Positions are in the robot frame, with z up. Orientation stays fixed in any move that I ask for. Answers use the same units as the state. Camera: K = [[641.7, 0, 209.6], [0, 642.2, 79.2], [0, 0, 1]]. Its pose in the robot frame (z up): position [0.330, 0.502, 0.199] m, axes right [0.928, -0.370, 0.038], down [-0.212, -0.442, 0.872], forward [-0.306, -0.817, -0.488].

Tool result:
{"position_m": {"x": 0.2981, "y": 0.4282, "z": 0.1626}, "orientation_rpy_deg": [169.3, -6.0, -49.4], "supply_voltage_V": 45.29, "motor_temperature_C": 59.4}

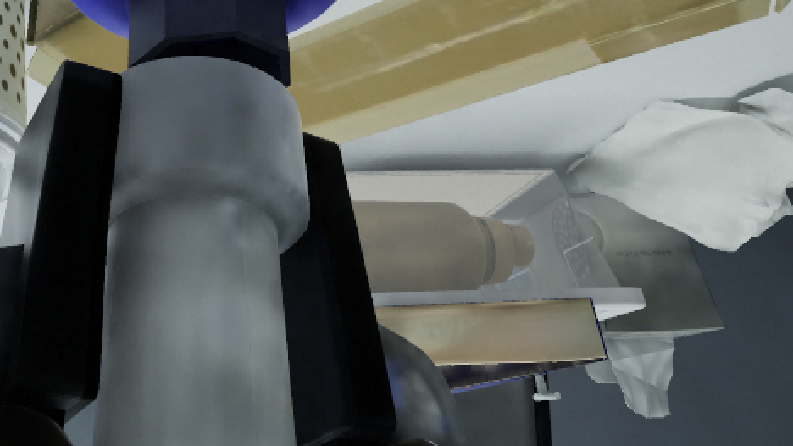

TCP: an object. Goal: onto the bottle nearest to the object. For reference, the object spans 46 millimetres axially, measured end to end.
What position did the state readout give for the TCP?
{"x": 0.2981, "y": 0.4282, "z": 0.1626}
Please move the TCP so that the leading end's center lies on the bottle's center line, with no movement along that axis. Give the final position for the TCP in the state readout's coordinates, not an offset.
{"x": 0.3009, "y": 0.4270, "z": 0.1626}
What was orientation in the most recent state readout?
[169.3, -6.0, -49.4]
